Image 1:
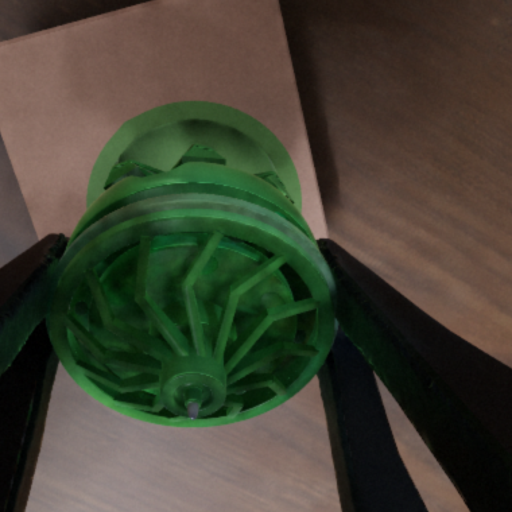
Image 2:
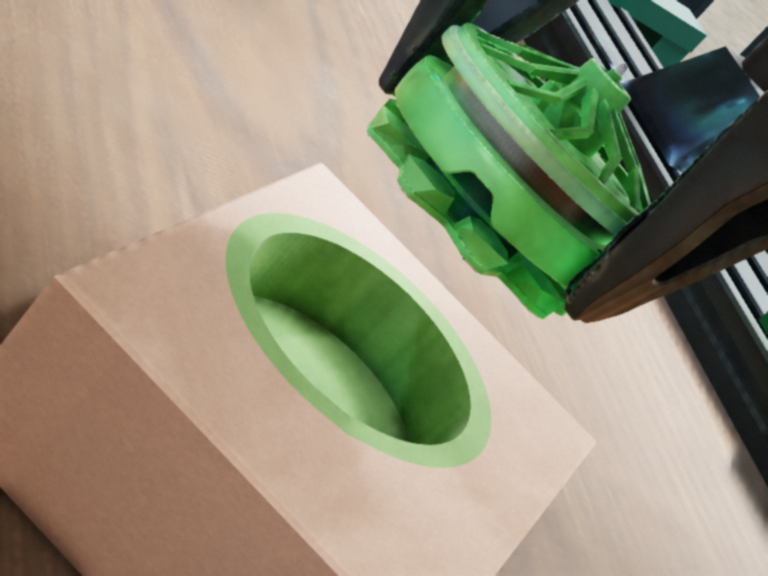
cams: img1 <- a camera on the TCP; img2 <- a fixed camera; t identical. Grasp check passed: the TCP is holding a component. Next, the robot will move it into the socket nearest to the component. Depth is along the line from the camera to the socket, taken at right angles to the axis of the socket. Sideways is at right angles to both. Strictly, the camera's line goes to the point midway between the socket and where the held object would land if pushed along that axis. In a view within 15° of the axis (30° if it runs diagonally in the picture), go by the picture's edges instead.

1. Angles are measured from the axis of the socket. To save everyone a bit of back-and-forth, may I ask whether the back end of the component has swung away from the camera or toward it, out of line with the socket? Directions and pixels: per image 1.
Away

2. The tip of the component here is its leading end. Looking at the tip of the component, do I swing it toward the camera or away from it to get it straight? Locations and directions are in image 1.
Away

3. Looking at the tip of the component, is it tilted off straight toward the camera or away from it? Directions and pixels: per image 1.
Toward

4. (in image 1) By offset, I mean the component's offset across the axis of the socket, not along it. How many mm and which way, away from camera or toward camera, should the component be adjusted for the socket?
4.0 mm away from the camera.

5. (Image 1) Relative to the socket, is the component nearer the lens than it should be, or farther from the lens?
Nearer

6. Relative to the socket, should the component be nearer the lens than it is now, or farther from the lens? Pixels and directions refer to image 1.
Farther
